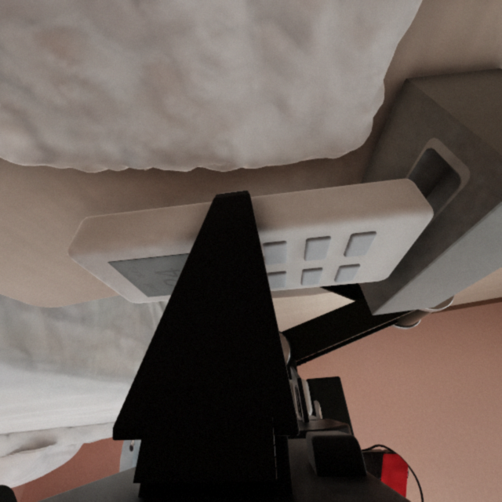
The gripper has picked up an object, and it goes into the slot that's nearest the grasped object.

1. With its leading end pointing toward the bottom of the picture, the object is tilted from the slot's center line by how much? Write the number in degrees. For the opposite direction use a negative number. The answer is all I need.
1

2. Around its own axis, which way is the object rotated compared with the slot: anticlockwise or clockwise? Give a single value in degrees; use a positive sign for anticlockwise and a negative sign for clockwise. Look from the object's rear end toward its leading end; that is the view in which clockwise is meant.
2

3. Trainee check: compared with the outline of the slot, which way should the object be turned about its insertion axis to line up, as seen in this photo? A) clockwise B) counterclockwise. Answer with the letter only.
A

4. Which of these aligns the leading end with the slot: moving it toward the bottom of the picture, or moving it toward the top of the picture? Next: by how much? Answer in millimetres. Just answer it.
up, 9.2 mm

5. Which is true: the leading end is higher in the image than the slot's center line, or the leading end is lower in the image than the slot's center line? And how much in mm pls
lower, 9.2 mm

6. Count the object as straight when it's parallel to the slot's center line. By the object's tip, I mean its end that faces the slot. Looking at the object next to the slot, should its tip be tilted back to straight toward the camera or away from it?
Its tip should be tilted back away from the camera.

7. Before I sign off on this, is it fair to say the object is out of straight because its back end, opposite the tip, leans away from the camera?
Yes

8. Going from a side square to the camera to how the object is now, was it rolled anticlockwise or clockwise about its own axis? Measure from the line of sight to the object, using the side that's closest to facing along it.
anticlockwise

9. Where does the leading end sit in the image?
(400, 236)

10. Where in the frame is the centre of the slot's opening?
(406, 214)

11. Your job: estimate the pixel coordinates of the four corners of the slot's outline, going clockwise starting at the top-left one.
(429, 144), (464, 180), (390, 264), (373, 233)

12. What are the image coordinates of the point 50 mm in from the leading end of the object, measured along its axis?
(285, 247)

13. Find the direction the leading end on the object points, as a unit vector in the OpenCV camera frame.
[0.99, -0.10, -0.07]

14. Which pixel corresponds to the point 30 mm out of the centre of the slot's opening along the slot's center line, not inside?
(339, 222)

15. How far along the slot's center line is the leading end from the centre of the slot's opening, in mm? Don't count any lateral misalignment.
3.9 mm

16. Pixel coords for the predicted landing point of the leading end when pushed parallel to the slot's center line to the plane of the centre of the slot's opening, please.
(409, 234)
